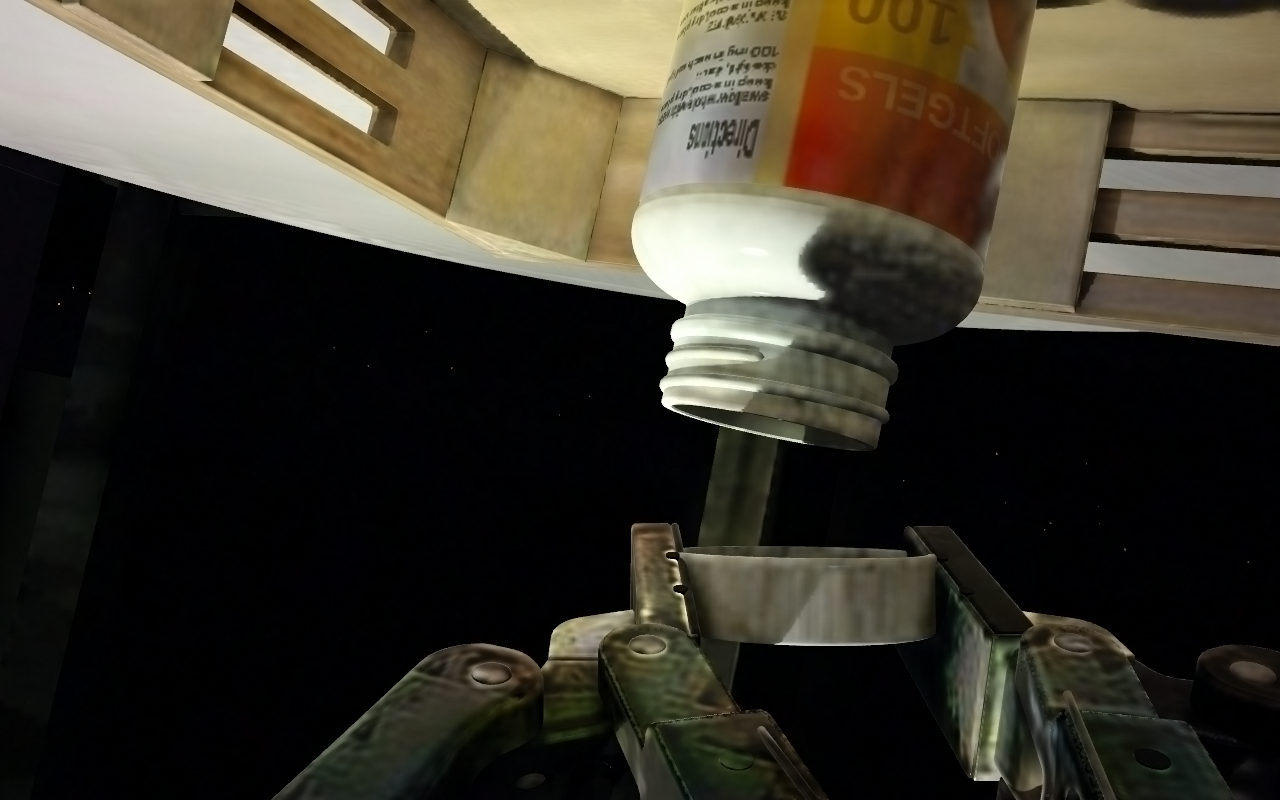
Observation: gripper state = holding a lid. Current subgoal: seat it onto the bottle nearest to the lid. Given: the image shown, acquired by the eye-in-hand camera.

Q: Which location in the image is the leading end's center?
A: (799, 551)
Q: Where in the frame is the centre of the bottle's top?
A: (767, 427)
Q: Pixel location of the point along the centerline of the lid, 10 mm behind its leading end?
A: (800, 618)
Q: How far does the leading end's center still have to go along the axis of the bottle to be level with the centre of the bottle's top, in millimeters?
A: 18.0 mm
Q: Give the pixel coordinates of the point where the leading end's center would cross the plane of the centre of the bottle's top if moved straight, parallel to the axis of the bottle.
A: (823, 435)
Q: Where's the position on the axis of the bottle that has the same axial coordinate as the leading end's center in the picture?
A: (743, 538)
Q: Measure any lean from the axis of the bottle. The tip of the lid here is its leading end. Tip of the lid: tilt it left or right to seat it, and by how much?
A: Right by 12°
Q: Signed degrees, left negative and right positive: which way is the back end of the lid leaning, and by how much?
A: +12°
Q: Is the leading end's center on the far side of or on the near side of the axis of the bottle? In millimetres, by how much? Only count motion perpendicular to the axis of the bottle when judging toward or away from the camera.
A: Near side, 5.6 mm
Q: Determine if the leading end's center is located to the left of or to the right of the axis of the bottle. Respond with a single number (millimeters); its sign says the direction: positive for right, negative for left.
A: 8.7
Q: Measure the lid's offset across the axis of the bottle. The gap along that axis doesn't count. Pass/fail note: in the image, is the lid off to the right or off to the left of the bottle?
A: Off to the right
